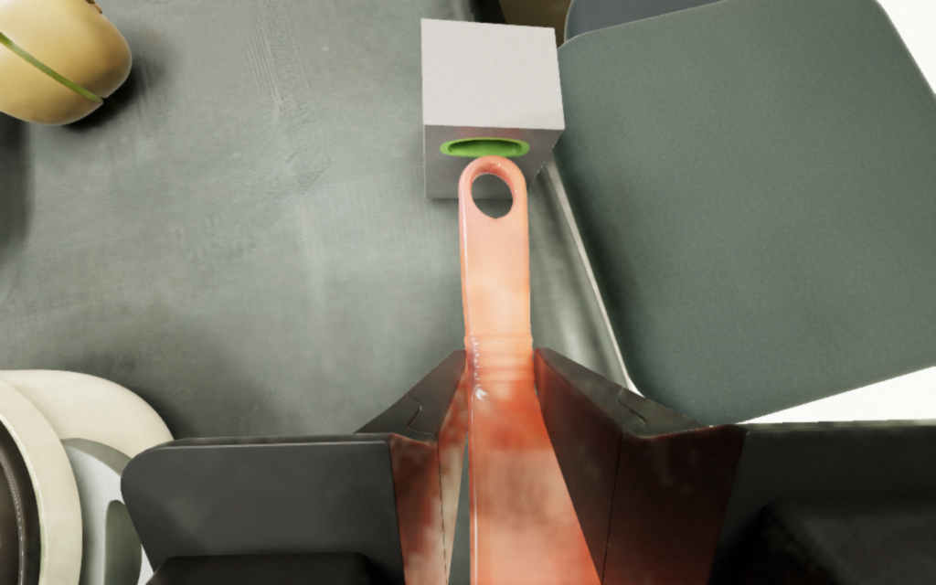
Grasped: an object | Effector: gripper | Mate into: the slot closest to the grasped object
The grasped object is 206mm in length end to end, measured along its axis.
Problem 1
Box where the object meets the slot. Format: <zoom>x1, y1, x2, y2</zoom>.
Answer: <zoom>290, 40, 650, 400</zoom>
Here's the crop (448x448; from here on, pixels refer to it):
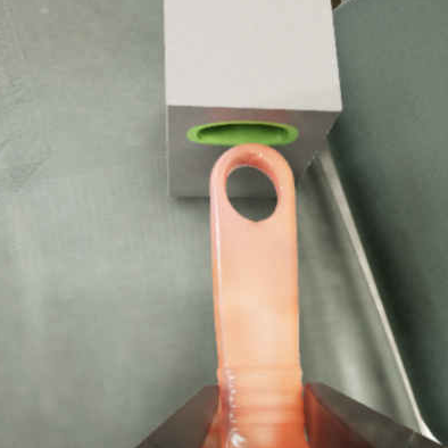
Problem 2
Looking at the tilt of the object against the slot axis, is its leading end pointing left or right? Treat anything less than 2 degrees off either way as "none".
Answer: none
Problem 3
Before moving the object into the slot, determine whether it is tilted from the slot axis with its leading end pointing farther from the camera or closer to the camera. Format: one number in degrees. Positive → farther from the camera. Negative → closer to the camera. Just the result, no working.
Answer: 2
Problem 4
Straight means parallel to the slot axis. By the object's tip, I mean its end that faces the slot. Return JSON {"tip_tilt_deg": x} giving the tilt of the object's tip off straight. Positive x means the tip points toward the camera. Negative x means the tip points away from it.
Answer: {"tip_tilt_deg": -2}
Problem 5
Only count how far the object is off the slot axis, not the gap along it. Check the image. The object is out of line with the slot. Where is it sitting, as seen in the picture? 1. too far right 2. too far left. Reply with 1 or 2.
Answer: 1
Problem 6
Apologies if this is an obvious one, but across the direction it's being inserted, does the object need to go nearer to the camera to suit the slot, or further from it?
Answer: nearer
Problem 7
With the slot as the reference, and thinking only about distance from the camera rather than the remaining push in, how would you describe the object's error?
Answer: Further from the camera than the target
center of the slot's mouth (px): (243, 134)
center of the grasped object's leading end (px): (250, 147)
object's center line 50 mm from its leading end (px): (262, 314)
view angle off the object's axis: 56 degrees
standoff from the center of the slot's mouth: 2 mm
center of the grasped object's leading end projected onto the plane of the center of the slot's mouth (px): (250, 141)
